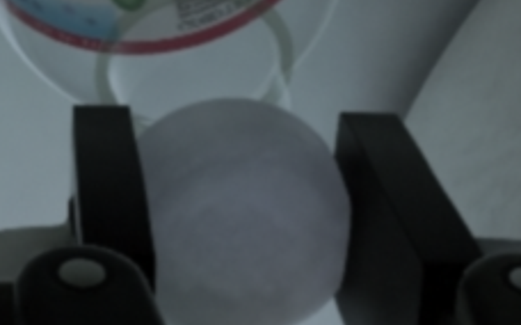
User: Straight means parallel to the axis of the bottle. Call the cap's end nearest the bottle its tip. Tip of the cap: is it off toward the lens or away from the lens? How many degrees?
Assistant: Away from the lens, 14°
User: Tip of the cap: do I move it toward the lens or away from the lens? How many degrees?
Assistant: Toward the lens, 14°
